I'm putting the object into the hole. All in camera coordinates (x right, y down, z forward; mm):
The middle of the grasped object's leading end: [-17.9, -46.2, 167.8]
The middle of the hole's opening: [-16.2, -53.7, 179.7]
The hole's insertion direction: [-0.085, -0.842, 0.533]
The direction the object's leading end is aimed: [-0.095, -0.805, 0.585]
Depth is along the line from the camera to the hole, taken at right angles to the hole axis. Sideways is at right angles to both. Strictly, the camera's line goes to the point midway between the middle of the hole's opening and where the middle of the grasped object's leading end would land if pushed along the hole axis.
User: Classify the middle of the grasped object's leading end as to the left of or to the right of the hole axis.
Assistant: Left
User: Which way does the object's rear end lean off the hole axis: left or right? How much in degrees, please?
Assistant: 0°
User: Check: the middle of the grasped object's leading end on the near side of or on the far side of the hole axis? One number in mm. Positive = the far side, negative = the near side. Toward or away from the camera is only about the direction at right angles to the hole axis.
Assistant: -5.9
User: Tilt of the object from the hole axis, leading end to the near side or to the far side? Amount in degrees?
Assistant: 4° to the far side
